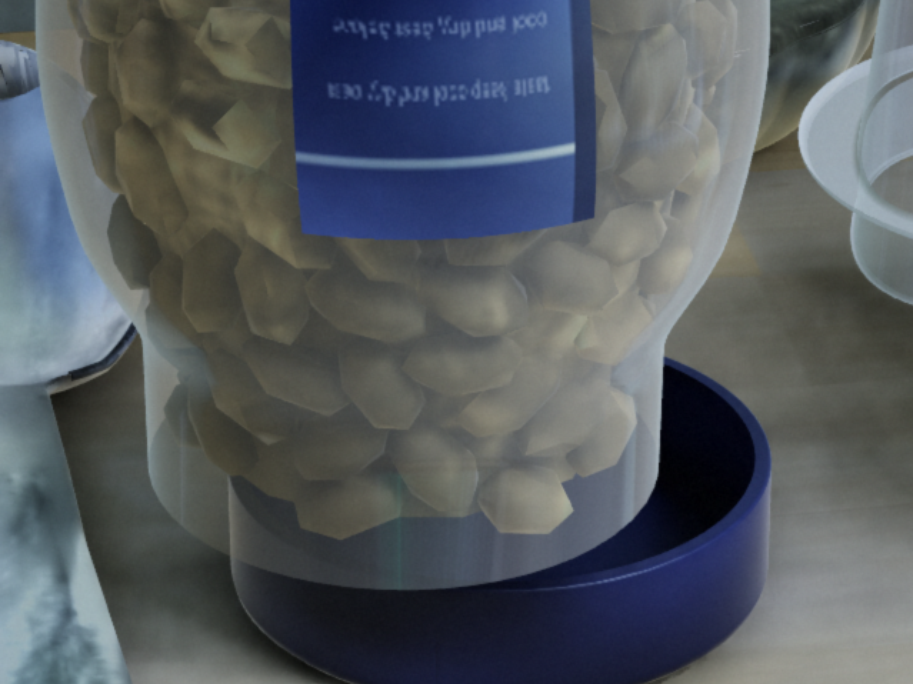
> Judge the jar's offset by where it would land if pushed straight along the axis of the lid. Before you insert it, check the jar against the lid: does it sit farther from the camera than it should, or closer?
Closer
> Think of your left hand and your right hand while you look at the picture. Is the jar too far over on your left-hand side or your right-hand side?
It's too far over on the left-hand side.
